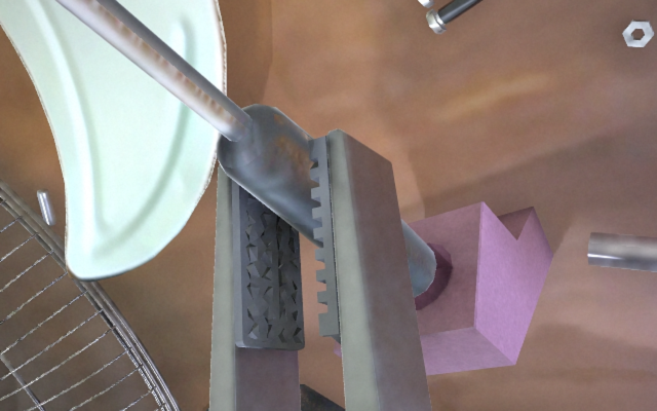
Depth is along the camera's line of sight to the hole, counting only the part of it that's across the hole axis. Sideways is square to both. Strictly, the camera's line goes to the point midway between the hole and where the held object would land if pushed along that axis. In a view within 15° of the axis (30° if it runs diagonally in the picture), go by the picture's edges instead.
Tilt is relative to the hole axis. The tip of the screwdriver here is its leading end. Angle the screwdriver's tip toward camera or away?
toward
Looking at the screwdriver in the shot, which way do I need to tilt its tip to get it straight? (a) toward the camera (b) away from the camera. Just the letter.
a
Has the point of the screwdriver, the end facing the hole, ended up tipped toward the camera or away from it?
Away from it
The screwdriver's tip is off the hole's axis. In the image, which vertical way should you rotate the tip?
Down
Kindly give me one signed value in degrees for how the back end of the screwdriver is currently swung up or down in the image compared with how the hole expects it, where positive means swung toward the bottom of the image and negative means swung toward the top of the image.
+2°
